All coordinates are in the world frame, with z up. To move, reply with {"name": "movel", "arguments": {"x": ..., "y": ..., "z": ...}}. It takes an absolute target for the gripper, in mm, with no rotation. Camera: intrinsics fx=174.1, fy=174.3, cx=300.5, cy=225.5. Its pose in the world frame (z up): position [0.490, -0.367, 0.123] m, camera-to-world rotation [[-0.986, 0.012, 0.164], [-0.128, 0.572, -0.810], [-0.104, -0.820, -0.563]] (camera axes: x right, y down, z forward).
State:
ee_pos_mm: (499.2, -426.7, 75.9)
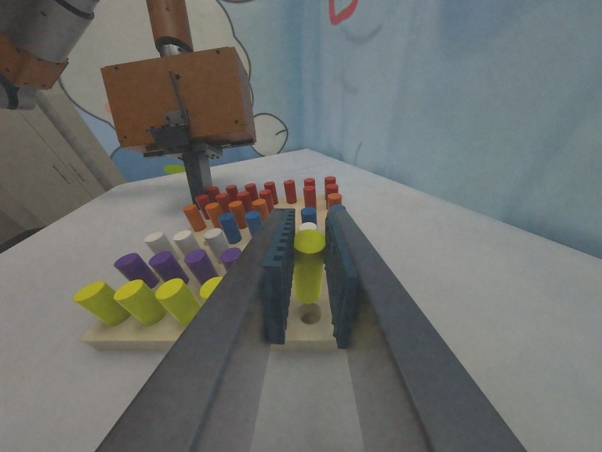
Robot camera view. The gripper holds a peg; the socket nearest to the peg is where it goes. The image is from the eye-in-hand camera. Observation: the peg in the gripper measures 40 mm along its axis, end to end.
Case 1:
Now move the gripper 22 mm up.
{"name": "movel", "arguments": {"x": 499.2, "y": -426.7, "z": 97.9}}
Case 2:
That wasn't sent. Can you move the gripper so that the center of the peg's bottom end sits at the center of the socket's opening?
{"name": "movel", "arguments": {"x": 499.5, "y": -426.5, "z": 54.5}}
